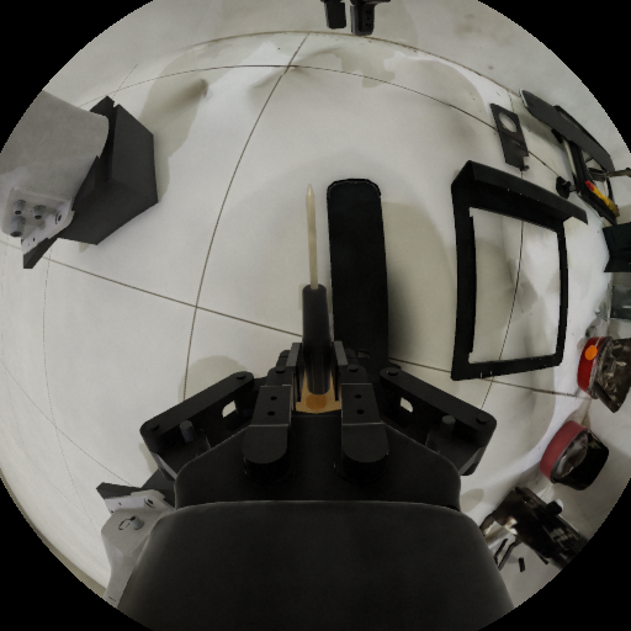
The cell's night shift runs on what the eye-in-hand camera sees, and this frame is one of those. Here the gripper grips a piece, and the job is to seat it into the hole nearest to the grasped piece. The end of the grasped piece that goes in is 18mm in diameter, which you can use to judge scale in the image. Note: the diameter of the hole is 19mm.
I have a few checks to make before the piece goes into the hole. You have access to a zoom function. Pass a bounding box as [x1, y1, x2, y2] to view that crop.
[270, 300, 420, 450]
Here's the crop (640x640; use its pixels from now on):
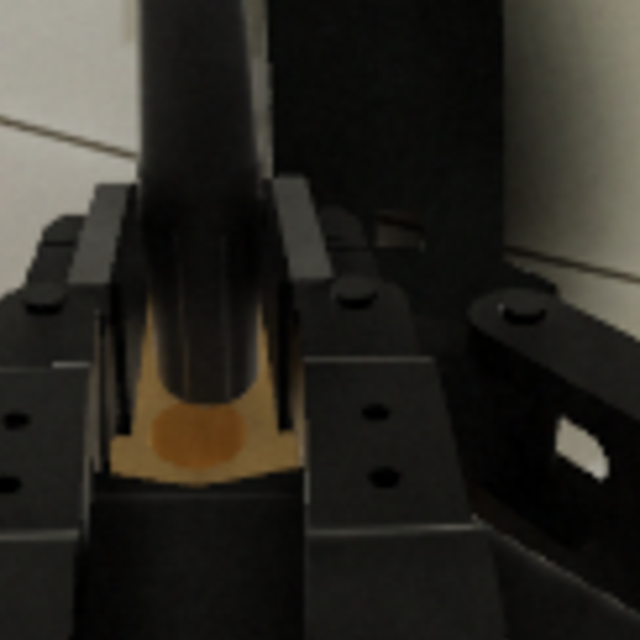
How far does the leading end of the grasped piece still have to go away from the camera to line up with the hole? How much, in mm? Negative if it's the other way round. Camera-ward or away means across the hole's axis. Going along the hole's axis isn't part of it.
6.3
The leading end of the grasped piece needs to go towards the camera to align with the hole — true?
no
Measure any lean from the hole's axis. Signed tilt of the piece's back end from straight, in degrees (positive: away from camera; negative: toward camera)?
-8°
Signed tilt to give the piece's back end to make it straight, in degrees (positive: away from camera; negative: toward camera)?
+8°
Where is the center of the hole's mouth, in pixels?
(197, 433)
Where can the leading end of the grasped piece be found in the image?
(208, 376)
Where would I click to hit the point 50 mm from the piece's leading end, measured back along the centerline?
(198, 151)
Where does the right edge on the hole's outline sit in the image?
(247, 430)
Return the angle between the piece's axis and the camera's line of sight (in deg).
39 deg
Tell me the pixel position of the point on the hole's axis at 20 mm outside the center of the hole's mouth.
(193, 356)
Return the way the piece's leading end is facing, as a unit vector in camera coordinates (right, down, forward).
[0.04, 0.83, 0.55]
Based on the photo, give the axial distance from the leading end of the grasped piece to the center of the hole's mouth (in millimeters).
20.9 mm
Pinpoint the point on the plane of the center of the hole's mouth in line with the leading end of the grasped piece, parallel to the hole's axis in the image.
(211, 456)
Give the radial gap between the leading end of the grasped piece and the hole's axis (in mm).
6.8 mm
